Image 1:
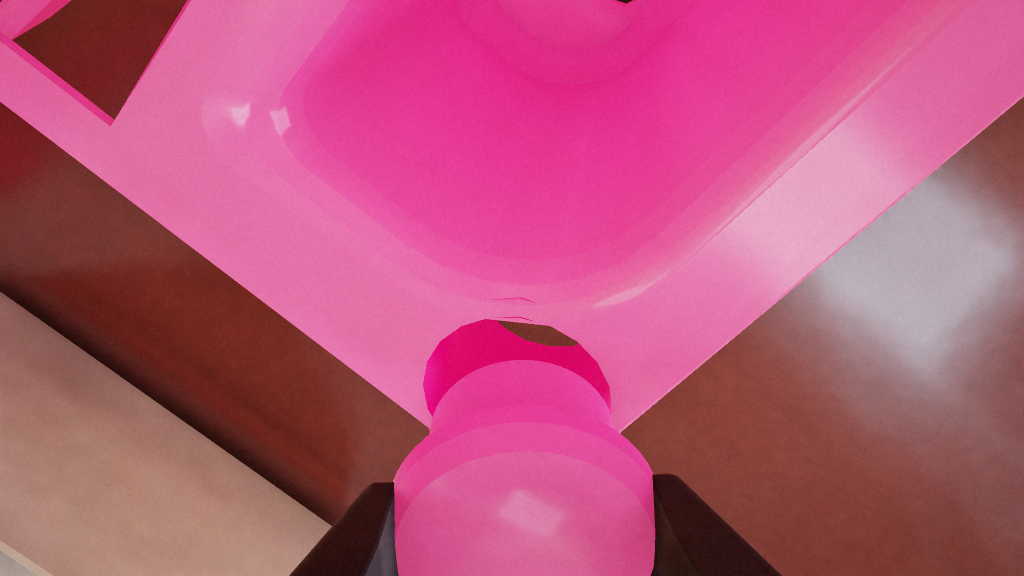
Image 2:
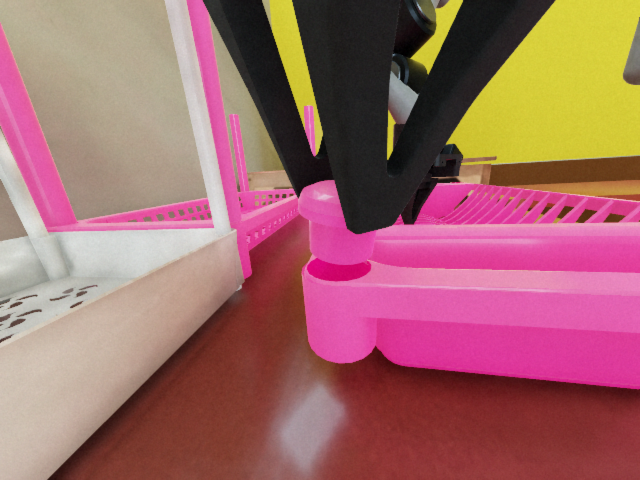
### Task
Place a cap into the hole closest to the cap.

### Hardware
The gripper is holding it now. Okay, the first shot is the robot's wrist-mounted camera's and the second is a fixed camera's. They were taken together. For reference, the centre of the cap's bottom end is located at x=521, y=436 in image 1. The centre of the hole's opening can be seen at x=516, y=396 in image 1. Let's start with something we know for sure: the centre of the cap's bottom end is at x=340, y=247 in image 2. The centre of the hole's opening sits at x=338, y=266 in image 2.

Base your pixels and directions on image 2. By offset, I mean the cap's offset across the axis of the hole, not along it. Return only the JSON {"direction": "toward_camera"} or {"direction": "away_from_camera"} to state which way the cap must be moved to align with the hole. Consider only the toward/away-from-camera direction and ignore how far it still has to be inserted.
{"direction": "away_from_camera"}
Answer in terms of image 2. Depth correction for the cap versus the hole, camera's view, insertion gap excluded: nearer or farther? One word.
farther
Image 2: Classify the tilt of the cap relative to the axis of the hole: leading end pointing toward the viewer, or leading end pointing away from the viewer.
Away
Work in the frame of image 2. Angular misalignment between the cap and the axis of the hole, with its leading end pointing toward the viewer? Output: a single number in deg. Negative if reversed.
-9
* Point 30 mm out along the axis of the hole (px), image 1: x=465, y=563
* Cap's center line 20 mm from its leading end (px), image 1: x=525, y=555
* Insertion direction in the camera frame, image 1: [0.18, -0.48, 0.86]
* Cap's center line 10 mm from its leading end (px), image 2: x=343, y=221
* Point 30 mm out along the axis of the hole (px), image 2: x=335, y=182
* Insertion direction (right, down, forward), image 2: [0.06, 0.95, 0.29]
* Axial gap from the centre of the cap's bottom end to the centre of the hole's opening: 7.8 mm
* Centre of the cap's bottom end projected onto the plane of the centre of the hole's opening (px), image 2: x=341, y=268
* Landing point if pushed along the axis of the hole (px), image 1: x=532, y=399
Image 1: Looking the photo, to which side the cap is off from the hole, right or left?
Right
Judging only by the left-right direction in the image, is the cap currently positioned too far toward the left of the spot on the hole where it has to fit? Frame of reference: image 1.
No
